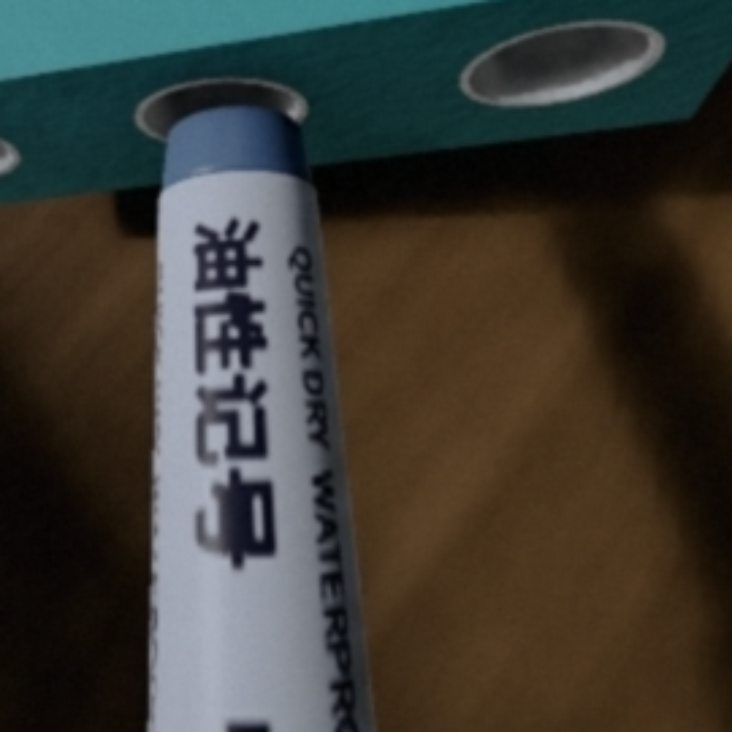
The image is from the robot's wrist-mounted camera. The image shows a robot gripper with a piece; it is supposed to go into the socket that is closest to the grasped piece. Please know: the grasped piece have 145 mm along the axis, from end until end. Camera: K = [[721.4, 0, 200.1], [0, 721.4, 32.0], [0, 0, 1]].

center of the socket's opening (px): (220, 115)
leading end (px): (234, 130)
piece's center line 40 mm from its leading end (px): (255, 558)
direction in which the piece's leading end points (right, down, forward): [-0.02, -0.84, 0.54]
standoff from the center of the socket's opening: 3.7 mm
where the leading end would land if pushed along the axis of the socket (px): (232, 101)
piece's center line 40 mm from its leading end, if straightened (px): (258, 557)
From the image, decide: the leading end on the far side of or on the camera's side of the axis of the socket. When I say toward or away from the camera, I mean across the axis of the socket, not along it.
camera's side
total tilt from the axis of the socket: 1 degree
